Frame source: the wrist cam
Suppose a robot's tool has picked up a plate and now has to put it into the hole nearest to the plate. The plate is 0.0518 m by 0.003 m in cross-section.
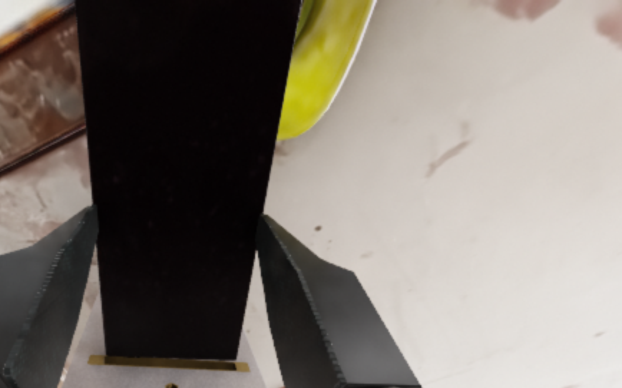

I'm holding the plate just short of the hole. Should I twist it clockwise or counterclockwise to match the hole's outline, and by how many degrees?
Counterclockwise, 2 degrees.

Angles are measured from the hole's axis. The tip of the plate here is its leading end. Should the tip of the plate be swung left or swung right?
It should be swung left.

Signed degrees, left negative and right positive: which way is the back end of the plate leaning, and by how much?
-4°
